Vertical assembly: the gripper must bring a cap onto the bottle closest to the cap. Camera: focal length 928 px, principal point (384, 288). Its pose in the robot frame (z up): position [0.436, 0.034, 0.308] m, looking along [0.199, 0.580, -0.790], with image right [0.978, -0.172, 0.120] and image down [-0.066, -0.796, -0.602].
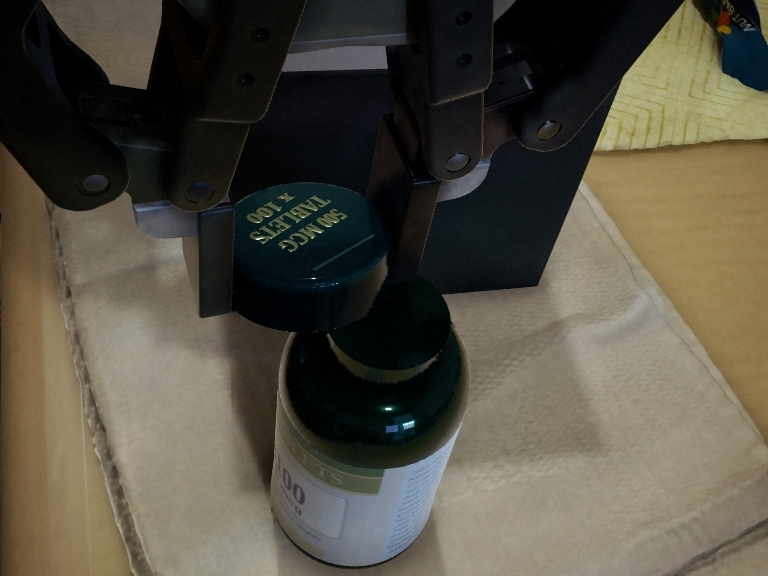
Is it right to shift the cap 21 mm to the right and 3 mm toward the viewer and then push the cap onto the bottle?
Not yet. Swing the cap's top 6 degrees to the right and 12 degrees toward the viewer, pivoting on its lower end. Then make that move, and push it straight on.
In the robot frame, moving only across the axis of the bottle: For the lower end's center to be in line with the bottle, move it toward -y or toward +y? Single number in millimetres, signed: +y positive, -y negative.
-8
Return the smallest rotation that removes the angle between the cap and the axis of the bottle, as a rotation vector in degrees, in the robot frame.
[14, 3, 0]
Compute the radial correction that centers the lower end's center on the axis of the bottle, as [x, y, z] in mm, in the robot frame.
[19.0, -8.3, 0.0]
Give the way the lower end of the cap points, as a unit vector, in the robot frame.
[0.05, -0.24, -0.97]
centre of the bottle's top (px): (388, 315)
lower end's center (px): (306, 276)
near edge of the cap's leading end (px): (292, 333)
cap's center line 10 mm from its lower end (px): (305, 242)
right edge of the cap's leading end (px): (391, 282)
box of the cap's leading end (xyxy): [220, 226, 391, 334]
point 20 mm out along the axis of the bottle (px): (399, 263)
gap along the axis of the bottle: 7 mm
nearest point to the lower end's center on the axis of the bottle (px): (391, 299)
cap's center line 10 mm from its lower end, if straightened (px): (308, 249)
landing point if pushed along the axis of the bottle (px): (304, 293)
